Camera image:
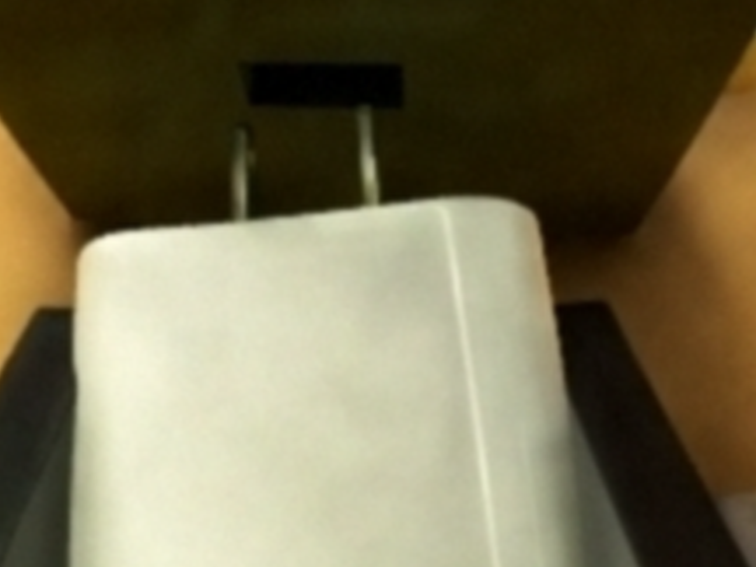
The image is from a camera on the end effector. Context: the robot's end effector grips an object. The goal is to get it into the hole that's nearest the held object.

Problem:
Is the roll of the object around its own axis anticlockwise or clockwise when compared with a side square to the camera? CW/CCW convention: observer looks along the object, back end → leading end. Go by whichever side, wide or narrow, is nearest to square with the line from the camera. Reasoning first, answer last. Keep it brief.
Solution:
Across its leading end, its midline runs from (239, 129) to (372, 112)
Square to the camera, that would run from (237, 123) to (373, 117)
So it's rolled about 9° anticlockwise
Answer: Anticlockwise
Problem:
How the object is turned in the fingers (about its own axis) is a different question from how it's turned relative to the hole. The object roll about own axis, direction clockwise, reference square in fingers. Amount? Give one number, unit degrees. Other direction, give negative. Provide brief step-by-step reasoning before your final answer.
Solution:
Across its leading end, its midline runs from (239, 129) to (372, 112)
Square in the fingers, that would run from (237, 124) to (373, 116)
So it's rolled about 8° anticlockwise
Answer: -8
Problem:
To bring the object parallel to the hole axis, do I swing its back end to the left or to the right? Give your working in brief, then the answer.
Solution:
Leading end at (305, 121)
30 mm back along its center line: (320, 408)
If it were straight, that would be at (281, 407)
The difference has a component of 38.9 px to the right
At about 11.26 px/mm, that's 38.9 / 11.26 = 3.5 mm
Its back end leans asin(3.5 / 30) = 7° that way, so its leading end points to the left
Answer: Left
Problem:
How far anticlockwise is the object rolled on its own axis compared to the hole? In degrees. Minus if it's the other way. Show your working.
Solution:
Across its leading end, its midline runs from (239, 129) to (372, 112)
Matched to the hole, that would run from (237, 125) to (373, 115)
So it's rolled about 6° anticlockwise
Answer: 6
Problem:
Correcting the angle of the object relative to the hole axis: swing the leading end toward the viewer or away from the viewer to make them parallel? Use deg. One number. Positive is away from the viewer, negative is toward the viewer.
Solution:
1
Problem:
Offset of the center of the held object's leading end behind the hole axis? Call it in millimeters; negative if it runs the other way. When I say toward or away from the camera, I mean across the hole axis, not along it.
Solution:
4.6
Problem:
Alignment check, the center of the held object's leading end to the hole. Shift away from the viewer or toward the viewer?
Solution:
Toward
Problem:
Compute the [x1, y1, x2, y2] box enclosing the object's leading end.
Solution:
[231, 98, 376, 141]
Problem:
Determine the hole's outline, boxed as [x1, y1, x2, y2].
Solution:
[236, 61, 405, 109]
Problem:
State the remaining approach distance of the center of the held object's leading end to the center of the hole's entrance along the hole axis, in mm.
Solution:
1.6 mm
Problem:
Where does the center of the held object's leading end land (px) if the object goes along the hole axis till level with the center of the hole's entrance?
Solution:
(306, 108)
